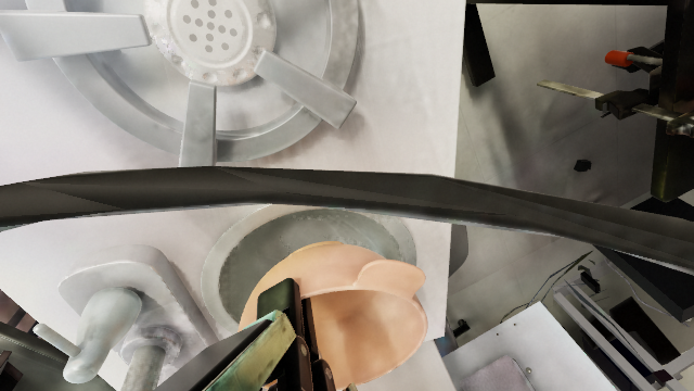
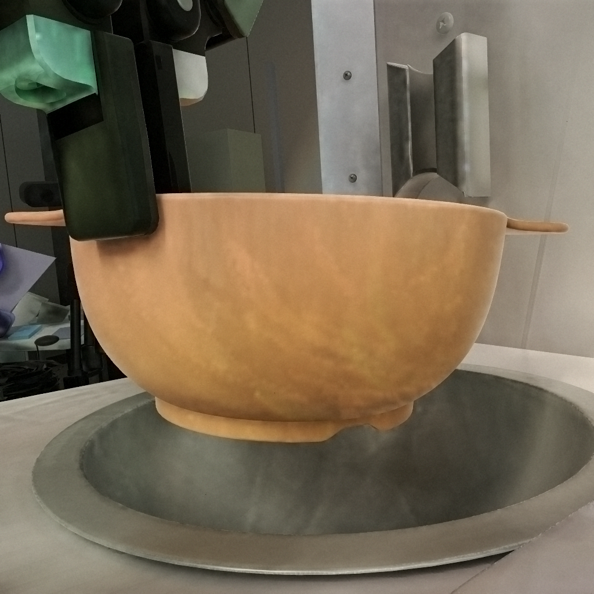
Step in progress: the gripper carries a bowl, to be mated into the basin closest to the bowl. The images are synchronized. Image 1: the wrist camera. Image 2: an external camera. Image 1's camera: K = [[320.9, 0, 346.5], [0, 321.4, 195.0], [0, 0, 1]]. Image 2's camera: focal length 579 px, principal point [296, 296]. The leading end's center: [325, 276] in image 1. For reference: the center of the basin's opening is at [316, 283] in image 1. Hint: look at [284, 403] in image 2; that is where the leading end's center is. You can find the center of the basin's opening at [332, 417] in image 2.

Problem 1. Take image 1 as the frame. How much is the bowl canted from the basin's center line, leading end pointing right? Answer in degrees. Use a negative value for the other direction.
1
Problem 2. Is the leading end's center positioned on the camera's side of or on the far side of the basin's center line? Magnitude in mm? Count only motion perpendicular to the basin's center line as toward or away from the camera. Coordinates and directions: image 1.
Camera's side, 11.8 mm
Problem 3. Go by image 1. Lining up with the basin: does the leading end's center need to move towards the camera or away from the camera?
Away
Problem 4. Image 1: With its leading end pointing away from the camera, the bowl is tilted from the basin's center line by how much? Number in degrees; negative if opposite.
-4
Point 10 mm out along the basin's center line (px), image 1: [317, 293]
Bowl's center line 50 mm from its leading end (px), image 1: [335, 339]
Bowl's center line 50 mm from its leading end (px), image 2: [287, 236]
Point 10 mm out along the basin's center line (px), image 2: [330, 384]
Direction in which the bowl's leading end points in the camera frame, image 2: [-0.02, 1.00, 0.07]
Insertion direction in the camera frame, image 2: [0.06, 0.99, 0.10]
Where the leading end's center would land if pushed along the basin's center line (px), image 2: [286, 420]
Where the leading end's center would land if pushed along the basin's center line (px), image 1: [324, 271]
